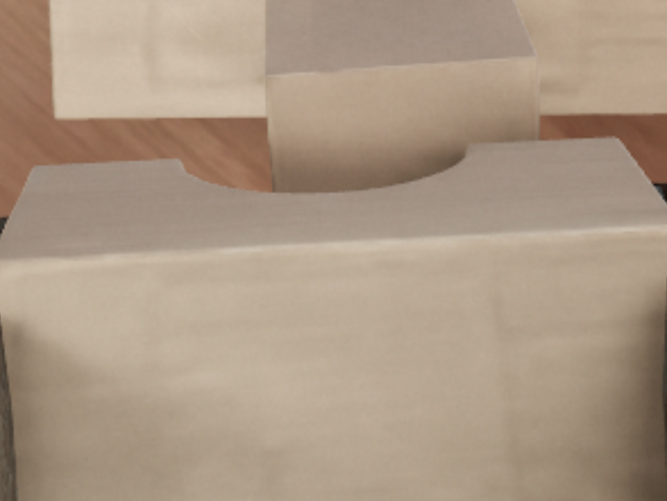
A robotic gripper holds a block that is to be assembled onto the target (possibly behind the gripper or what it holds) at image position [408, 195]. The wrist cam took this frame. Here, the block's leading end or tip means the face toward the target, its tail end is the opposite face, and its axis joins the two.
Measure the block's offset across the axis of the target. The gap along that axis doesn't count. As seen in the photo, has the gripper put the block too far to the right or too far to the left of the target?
It has put it too far to the left.
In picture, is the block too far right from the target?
No
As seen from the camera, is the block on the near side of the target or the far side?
far
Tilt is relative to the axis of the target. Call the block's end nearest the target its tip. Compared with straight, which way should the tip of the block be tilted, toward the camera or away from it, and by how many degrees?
Toward the camera, 7°
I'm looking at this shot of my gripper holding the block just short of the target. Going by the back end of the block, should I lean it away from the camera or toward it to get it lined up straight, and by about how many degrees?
Away from the camera, 7°
